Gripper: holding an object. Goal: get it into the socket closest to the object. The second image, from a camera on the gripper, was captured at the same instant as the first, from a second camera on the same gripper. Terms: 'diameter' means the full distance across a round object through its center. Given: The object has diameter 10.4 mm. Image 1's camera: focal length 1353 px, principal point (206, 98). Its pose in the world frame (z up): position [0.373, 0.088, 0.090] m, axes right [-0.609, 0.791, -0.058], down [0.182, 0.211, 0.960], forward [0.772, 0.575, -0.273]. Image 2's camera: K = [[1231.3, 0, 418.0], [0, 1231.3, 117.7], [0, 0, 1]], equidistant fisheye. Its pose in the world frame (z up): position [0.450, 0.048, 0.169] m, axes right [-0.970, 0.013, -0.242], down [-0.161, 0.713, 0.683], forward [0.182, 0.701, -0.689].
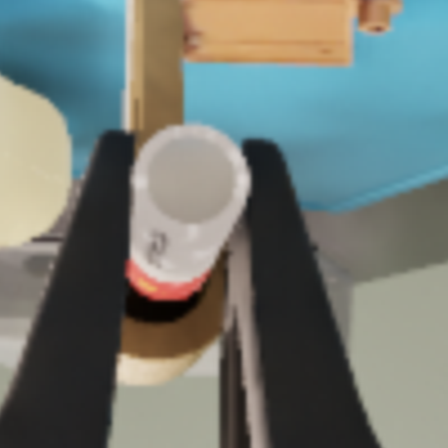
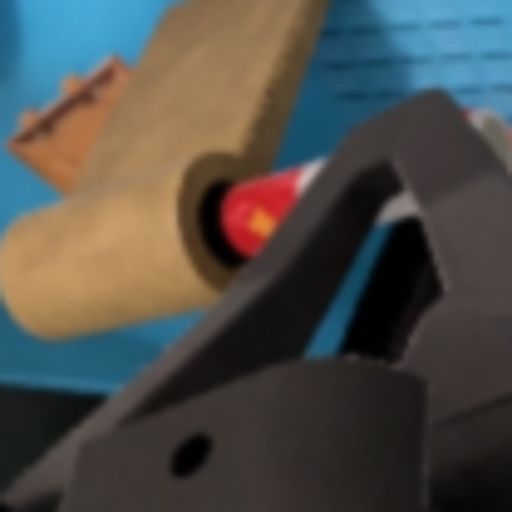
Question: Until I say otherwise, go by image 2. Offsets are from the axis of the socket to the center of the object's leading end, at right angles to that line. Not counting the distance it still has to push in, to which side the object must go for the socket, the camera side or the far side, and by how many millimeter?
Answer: To the camera side, 2 mm.
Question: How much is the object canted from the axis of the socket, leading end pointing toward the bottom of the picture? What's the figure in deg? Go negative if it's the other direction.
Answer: 0
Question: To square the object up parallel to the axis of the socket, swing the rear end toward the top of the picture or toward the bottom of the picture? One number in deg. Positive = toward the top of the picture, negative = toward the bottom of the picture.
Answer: 0
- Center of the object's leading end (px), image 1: (166, 258)
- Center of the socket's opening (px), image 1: (156, 268)
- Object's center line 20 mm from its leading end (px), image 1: (176, 228)
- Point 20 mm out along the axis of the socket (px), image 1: (165, 240)
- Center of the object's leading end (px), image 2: (240, 223)
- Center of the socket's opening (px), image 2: (231, 224)
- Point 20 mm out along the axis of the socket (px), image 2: (338, 194)
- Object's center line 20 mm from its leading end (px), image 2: (347, 192)
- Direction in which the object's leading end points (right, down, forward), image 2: [-0.81, 0.26, 0.53]
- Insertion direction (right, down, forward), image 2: [-0.81, 0.25, 0.53]
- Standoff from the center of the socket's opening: 0 mm
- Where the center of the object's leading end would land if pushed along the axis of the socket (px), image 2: (239, 223)
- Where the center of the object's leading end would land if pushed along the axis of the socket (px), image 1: (166, 259)
